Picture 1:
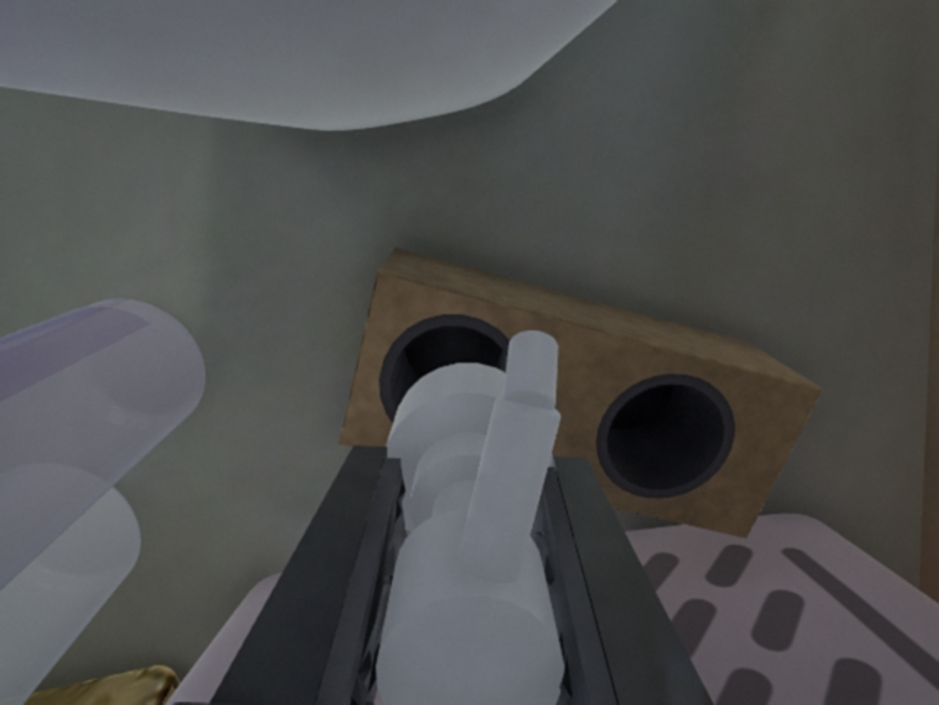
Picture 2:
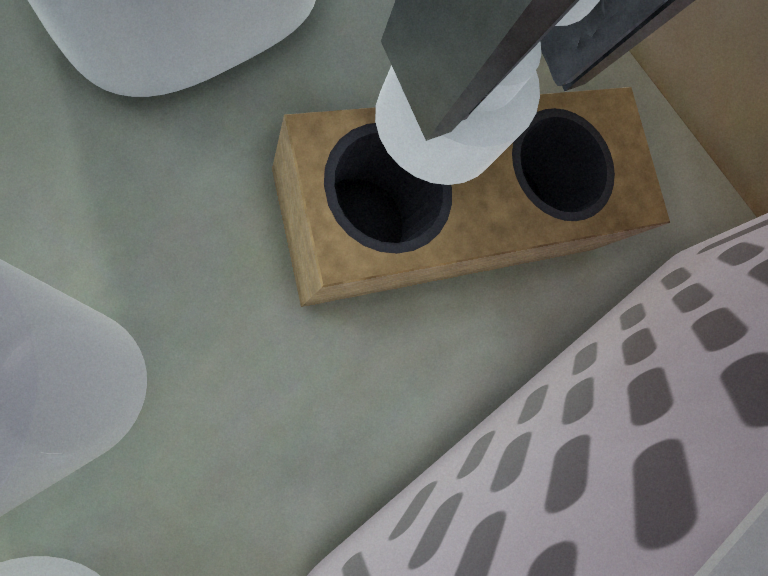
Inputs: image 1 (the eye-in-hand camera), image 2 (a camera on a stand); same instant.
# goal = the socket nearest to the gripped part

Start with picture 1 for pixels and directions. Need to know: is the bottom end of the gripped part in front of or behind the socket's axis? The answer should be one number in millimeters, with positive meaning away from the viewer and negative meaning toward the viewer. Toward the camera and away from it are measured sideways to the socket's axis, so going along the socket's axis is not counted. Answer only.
-2.1
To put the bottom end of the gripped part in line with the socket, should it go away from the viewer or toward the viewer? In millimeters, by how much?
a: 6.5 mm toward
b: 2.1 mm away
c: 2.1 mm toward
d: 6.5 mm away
b
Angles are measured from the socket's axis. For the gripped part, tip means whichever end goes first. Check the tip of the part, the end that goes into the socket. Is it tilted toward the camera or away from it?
Away from it
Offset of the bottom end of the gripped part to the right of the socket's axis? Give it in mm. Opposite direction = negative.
2.9
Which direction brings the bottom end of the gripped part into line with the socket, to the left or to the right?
Left
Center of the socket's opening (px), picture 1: [452, 385]
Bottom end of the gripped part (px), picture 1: [467, 432]
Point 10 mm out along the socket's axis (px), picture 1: [451, 404]
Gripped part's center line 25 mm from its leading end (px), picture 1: [470, 505]
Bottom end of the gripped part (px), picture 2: [438, 124]
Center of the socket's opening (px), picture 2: [390, 186]
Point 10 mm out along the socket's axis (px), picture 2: [403, 171]
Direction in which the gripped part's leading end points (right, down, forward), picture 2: [-0.24, 0.25, 0.94]
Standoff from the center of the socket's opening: 26.1 mm
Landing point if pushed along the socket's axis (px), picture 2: [396, 174]
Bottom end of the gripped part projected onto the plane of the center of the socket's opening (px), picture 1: [465, 376]
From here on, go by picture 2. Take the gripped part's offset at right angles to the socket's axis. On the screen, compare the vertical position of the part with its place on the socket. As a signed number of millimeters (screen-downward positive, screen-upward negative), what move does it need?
+3.2 mm
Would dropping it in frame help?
Yes
